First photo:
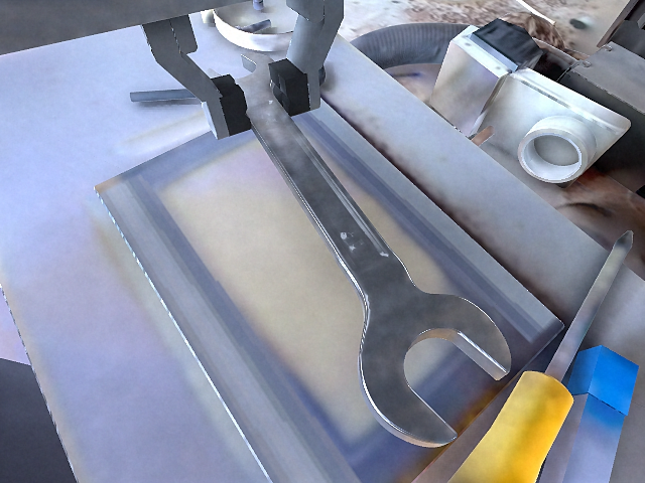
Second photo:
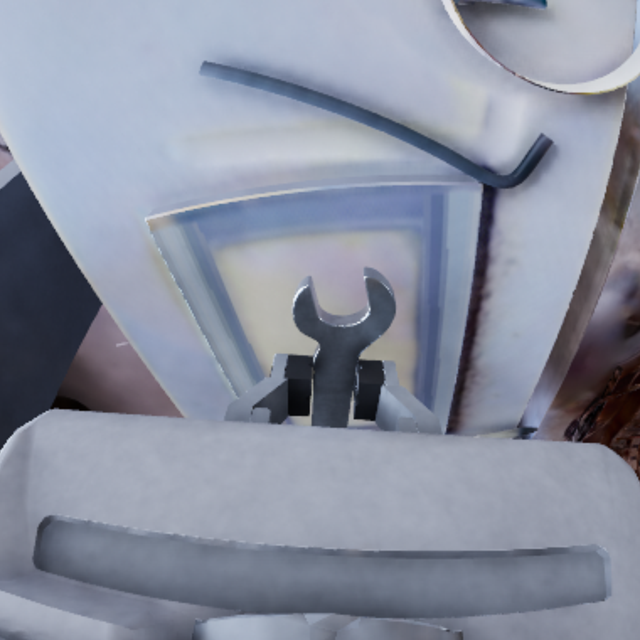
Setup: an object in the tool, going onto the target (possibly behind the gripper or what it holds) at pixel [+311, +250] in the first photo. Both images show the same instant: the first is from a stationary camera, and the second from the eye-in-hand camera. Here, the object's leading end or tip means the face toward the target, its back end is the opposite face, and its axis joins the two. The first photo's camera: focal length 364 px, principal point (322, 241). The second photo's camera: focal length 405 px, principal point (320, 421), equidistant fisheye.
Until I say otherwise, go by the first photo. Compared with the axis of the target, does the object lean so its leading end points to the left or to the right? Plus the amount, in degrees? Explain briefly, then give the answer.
Leading end at (307, 186)
10 mm back along its center line: (305, 165)
If it were straight, that would be at (306, 168)
The difference has a component of 1.5 px to the left
At about 2.92 px/mm, that's 1.5 / 2.92 = 0.5 mm
Its back end leans asin(0.5 / 10) = 3° that way, so its leading end points to the right
So: right, 3°

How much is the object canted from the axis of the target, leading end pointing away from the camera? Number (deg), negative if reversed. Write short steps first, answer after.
If it were straight, the object would be seen about 37° from end-on
It's seen about 45° from end-on
Its back end leans 45 - 37 = 8° further from the camera, so its leading end points nearer to the camera
So: -8

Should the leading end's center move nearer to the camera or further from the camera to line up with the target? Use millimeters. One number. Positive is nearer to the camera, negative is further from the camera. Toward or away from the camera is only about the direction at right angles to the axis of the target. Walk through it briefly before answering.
The first photo: leading end at (307, 186), target at (311, 250)
The second photo: leading end at (325, 435), target at (334, 355)
Let g be the gap along the axis, d the offset away from the first photo's camera, and s the offset to the right in the first photo
s ≈ -2.0 mm
In the first photo it looks 23.4 mm out along the axis: 0.45 g + 0.89 d + 0.01 s = 23.4
In the second photo it looks 37.8 mm out along the axis: 0.76 g - 0.58 d + 0.3 s = 37.8
Solving: g = 50.9 mm, d = 0.6 mm
So: 0.6

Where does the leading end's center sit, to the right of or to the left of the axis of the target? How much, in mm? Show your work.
Leading end at (307, 186), target at (311, 250)
Gap along the axis ≈ 51.2 mm
Pushed straight on, it lands at (307, 249)
Its miss has a component of 4.1 px to the left
Scale that way ≈ 2.04 px/mm
Offset = 4.1 / 2.04 = 2.0 mm
So: left, 2.0 mm
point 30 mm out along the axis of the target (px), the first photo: (312, 218)
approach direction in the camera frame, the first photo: [-0.03, 0.47, 0.88]
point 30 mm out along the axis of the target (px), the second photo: (331, 400)
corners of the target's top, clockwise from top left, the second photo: (141, 218), (484, 180), (444, 441), (261, 444)
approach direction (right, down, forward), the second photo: [0.07, -0.85, 0.52]
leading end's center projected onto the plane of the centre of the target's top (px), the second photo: (331, 353)
